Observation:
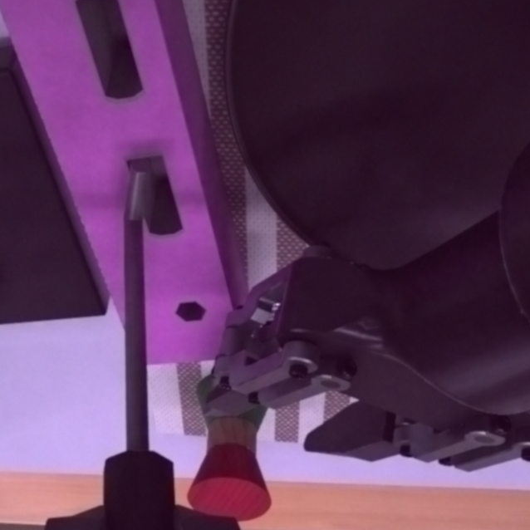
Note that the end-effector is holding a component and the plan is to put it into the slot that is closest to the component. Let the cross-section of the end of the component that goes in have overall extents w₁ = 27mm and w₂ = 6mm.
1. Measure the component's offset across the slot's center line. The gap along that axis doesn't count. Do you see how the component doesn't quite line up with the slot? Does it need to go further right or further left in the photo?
It needs to go further right.
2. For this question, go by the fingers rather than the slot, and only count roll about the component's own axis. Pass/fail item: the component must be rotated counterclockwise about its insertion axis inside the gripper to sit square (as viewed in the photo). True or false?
True
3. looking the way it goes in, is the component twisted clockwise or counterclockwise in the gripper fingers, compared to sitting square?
clockwise
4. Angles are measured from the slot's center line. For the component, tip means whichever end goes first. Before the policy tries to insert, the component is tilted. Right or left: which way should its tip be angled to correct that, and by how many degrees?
Right, 8 degrees
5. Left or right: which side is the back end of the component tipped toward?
Right
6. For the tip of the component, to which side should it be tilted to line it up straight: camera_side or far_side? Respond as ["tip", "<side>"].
["tip", "far_side"]
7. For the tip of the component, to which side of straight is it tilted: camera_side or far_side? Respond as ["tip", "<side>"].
["tip", "camera_side"]
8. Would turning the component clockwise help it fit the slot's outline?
No.
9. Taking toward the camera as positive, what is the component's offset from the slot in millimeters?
7.0 mm
